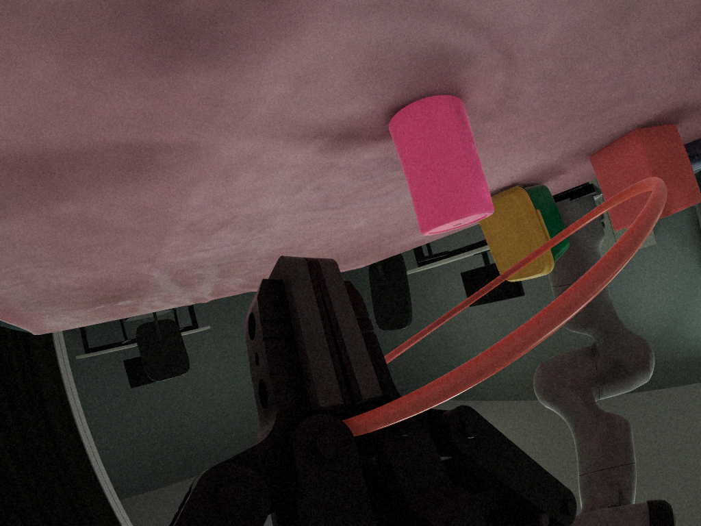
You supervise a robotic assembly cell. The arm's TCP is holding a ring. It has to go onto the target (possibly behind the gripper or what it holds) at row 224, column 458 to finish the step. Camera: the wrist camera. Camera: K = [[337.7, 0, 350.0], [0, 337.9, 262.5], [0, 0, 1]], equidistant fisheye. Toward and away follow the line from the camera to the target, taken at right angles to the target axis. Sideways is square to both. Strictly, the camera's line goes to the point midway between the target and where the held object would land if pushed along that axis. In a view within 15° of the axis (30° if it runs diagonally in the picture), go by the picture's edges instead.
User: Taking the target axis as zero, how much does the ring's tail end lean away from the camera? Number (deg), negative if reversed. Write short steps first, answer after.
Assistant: If it were straight, the ring would be seen about 97° from end-on
It's seen about 95° from end-on
Its tail end leans 97 - 95 = 2° nearer to the camera, so its leading end points further from the camera
So: -2
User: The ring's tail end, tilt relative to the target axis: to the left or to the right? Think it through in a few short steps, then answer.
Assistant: Leading end at x=481, y=302
10 mm back along its center line: x=496, y=325
If it were straight, that would be at x=487, y=329
The difference has a component of 9.0 px to the right
At about 2.78 px/mm, that's 9.0 / 2.78 = 3.2 mm
Its tail end leans asin(3.2 / 10) = 19° that way, so its leading end points to the left
So: Right
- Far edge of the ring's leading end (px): x=479, y=289
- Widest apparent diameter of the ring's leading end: 438 px
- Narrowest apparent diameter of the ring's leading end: 55 px
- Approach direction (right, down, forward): [-0.27, -0.96, 0.09]
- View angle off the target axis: 84 deg
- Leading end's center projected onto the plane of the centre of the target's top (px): x=458, y=224
